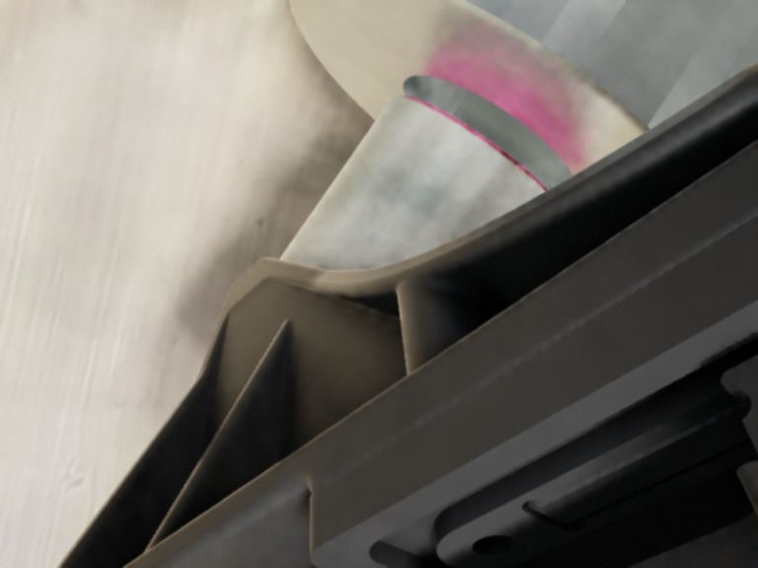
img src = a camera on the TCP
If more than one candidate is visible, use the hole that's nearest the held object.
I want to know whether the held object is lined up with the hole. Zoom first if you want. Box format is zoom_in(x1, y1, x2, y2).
zoom_in(310, 0, 620, 310)
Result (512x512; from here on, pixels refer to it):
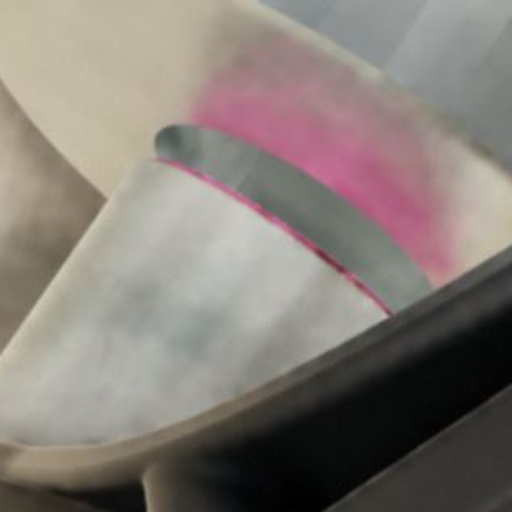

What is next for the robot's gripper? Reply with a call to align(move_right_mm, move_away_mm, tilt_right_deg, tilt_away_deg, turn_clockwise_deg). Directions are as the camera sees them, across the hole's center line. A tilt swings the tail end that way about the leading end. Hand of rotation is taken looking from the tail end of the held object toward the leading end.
align(0.1, 3.7, 1, -6, 0)
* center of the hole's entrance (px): [292, 232]
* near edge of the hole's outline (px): [325, 184]
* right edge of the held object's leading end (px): [415, 351]
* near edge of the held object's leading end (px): [295, 226]
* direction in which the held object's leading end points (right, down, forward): [0.58, -0.81, -0.06]
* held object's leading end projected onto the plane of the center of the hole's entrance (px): [297, 225]
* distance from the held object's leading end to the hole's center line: 3.7 mm
